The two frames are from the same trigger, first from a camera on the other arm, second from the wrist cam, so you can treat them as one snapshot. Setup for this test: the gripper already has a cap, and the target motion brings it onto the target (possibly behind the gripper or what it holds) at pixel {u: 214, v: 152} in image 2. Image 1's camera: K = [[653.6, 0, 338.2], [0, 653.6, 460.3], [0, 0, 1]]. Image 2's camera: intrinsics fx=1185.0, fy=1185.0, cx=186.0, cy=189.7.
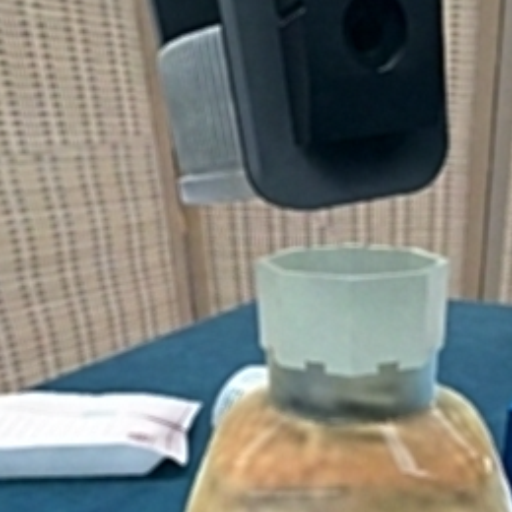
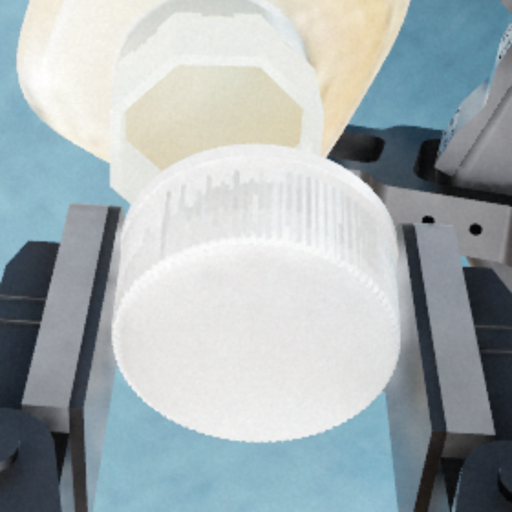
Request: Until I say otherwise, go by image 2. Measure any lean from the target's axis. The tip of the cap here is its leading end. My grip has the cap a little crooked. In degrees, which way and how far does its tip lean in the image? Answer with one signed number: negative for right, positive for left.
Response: -3.8°
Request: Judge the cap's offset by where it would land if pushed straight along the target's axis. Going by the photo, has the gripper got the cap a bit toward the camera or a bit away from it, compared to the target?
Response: A bit away from the camera, 9.2 mm.
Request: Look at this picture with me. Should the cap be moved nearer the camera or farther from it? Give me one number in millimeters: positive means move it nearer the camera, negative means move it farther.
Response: +9.2 mm
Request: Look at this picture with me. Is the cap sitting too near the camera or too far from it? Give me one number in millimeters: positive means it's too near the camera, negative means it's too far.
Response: -9.2 mm
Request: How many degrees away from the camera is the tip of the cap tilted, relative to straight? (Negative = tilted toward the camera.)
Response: -6.6°
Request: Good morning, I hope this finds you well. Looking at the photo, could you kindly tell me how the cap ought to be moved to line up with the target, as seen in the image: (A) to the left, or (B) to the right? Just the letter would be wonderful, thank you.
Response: A
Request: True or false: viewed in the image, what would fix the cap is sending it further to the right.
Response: False
